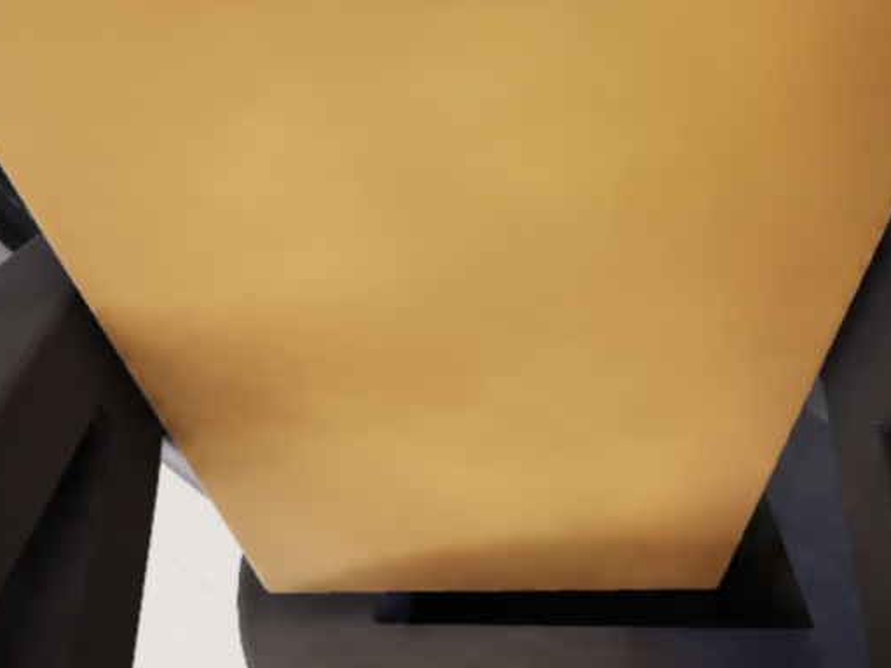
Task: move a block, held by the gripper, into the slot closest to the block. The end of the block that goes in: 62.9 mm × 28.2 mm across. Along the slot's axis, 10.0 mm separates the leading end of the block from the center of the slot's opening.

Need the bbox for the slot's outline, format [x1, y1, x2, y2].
[372, 477, 806, 629]
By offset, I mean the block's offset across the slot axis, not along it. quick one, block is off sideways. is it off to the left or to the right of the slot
to the left
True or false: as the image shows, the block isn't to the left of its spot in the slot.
False
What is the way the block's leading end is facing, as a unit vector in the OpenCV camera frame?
[0.03, 0.48, 0.87]
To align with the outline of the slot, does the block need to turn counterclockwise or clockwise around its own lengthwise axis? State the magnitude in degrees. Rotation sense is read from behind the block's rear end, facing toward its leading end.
0°
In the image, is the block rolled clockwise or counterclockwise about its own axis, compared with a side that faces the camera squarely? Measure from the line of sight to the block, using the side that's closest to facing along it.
clockwise
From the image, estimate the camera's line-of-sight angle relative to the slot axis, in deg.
39
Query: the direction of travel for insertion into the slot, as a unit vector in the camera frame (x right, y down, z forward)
[0.00, 0.66, 0.75]
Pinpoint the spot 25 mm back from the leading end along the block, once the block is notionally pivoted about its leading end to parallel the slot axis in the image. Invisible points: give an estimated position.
(491, 372)
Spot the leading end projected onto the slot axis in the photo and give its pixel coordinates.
(592, 505)
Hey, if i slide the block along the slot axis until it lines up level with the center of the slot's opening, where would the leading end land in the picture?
(489, 546)
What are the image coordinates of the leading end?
(490, 504)
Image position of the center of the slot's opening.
(586, 547)
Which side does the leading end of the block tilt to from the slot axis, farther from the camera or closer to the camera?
farther
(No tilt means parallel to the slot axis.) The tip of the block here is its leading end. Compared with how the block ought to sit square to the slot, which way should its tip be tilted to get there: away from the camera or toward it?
Toward it
